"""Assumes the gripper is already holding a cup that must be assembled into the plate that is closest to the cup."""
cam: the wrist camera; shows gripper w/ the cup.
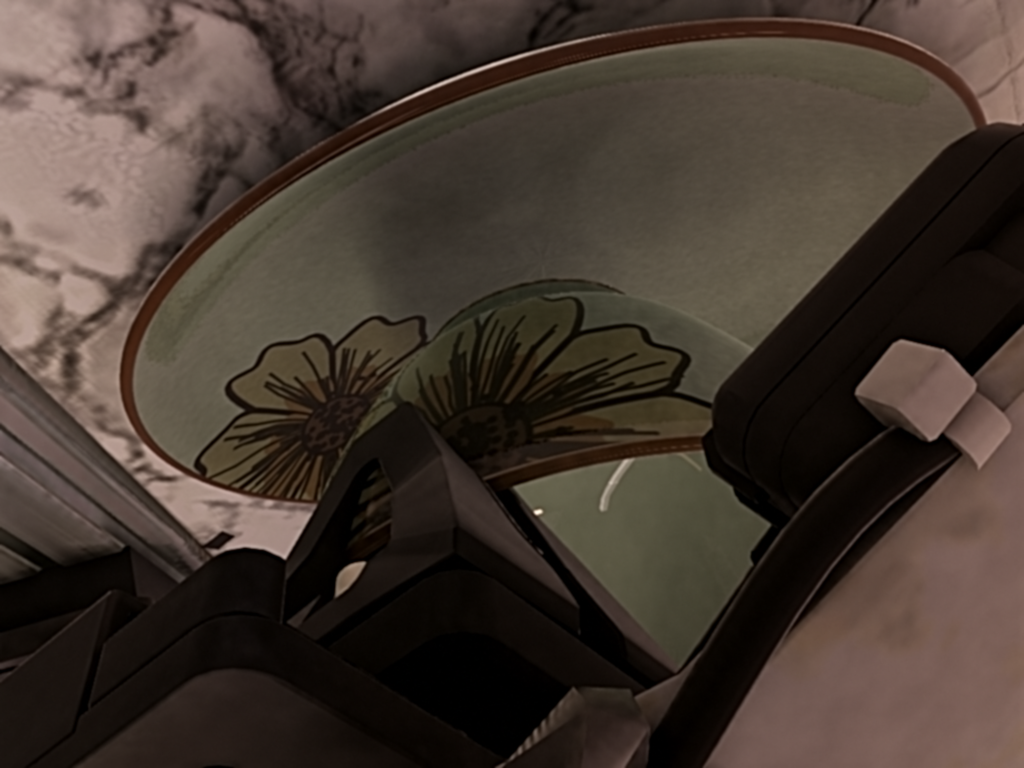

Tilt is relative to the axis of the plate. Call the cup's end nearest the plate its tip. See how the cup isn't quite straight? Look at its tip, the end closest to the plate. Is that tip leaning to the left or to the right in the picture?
Right
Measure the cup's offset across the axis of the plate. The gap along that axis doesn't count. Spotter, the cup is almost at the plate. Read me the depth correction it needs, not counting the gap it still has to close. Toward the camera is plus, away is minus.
-10.5 mm
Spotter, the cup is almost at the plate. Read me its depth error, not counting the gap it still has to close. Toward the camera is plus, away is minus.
+10.5 mm
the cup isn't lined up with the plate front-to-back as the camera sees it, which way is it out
forward, toward the camera
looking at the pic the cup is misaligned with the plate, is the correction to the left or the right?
to the right
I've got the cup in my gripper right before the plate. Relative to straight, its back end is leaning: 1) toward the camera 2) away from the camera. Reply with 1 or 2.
1
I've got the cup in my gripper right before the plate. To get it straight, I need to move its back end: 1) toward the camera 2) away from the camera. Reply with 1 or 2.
2
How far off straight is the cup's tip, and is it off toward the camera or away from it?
12°, away from the camera
